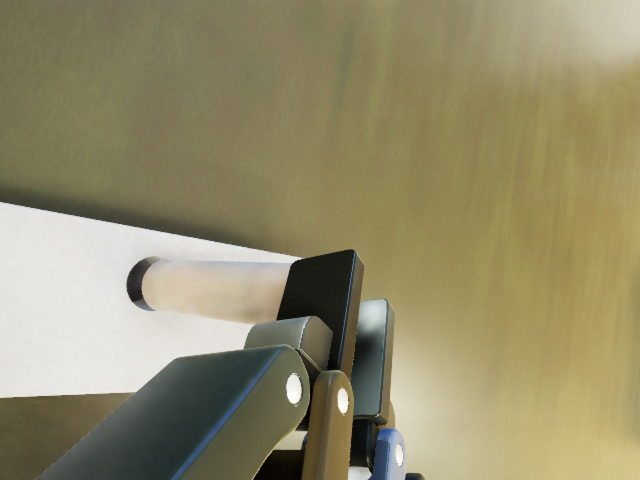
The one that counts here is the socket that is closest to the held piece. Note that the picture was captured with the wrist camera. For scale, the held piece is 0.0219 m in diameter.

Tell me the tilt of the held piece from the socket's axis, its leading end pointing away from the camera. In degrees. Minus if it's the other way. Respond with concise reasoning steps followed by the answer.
Leading end at [165, 285]
50 mm back along its center line: [249, 292]
If it were straight, that would be at [220, 296]
The difference has a component of 29.1 px away from the camera
At about 2.54 px/mm, that's 29.1 / 2.54 = 11.5 mm
Its tail end leans asin(11.5 / 50) = 13° that way, so its leading end points towards the camera
Final answer: -13

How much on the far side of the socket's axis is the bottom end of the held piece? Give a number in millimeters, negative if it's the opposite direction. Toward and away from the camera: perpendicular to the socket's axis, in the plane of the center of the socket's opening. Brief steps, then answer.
Leading end at [165, 285], socket at [154, 283]
Gap along the axis ≈ 3.0 mm
Pushed straight in, it lands at [162, 284]
Its miss has a component of 7.6 px away from the camera
Scale that way ≈ 2.32 px/mm
Offset = 7.6 / 2.32 = 3.3 mm
Final answer: 3.3

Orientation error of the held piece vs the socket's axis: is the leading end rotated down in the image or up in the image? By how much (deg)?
4° down

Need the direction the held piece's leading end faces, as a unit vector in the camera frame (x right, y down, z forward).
[-0.80, 0.01, 0.59]

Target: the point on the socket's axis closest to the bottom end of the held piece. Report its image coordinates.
[157, 284]
